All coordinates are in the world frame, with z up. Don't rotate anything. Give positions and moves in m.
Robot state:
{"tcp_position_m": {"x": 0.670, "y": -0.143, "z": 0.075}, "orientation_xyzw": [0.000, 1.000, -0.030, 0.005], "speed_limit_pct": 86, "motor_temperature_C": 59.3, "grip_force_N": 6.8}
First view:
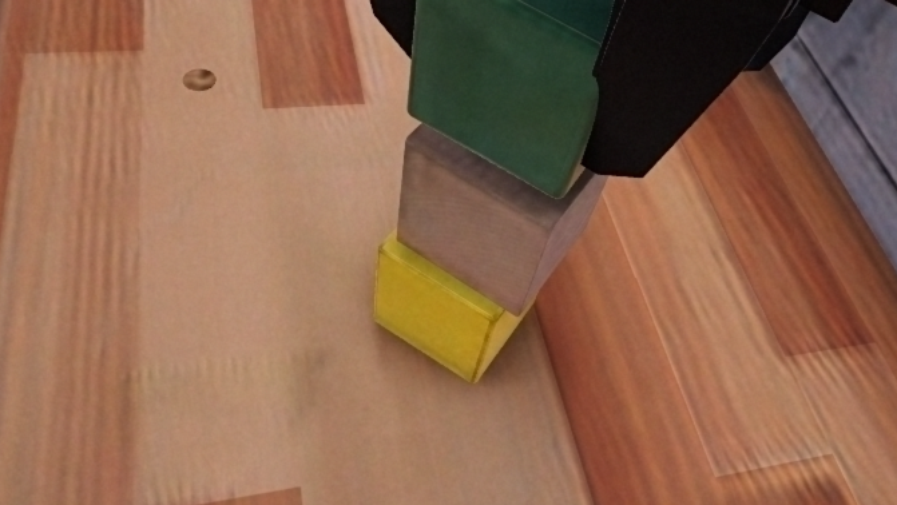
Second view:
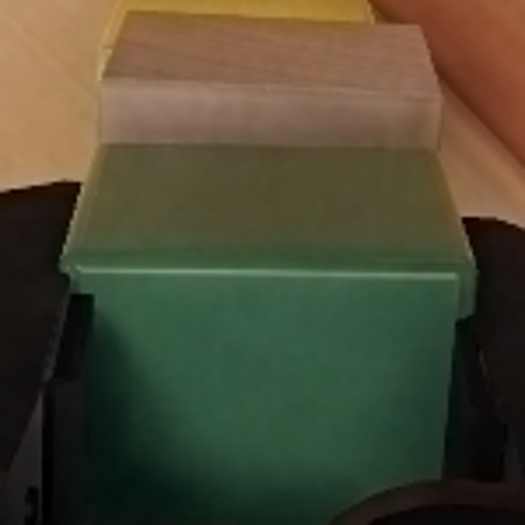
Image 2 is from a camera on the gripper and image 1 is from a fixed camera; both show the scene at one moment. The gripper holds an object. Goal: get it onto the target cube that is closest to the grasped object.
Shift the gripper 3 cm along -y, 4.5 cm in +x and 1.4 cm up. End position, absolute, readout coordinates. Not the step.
{"x": 0.715, "y": -0.173, "z": 0.089}
